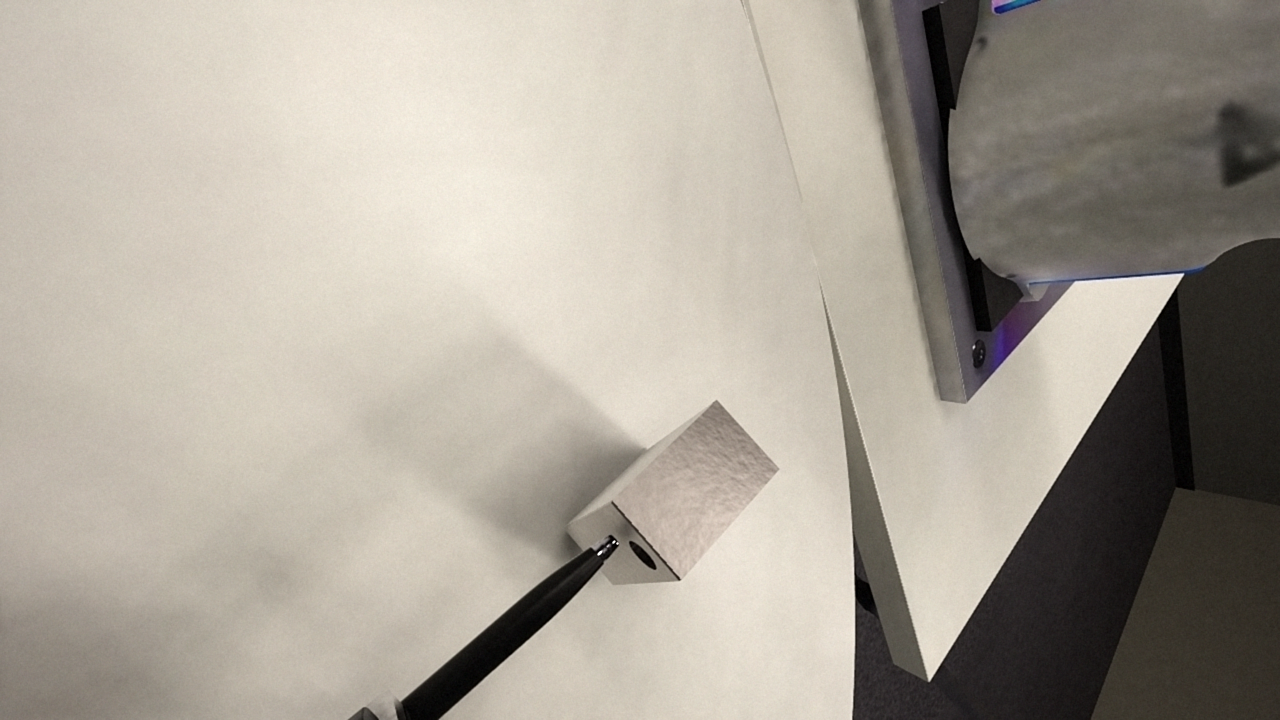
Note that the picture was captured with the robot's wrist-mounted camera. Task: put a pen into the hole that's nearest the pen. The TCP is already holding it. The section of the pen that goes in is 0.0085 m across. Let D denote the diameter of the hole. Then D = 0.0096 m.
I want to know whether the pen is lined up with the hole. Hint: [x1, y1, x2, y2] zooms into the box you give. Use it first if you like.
[530, 480, 690, 640]
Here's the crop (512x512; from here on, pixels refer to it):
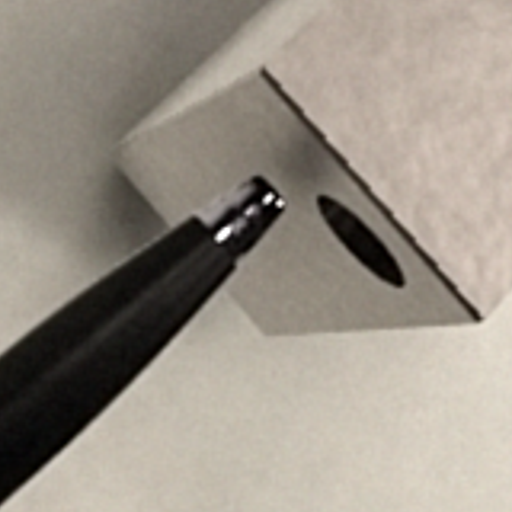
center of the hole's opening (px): (360, 241)
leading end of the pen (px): (272, 190)
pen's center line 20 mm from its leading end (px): (74, 363)
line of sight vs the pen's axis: 81 degrees
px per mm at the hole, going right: 13.1
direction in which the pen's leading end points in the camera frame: [0.75, -0.55, 0.37]
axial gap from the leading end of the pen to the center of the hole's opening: 1 mm
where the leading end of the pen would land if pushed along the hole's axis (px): (285, 177)
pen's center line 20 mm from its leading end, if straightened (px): (87, 377)
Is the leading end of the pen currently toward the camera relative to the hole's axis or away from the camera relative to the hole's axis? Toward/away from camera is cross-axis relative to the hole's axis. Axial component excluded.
away
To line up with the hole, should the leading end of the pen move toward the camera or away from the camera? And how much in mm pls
toward, 3 mm
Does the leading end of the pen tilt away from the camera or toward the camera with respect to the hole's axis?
toward
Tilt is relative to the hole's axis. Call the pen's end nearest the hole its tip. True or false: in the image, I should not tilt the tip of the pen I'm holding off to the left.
False
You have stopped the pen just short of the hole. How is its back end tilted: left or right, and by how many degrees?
Left, 4°
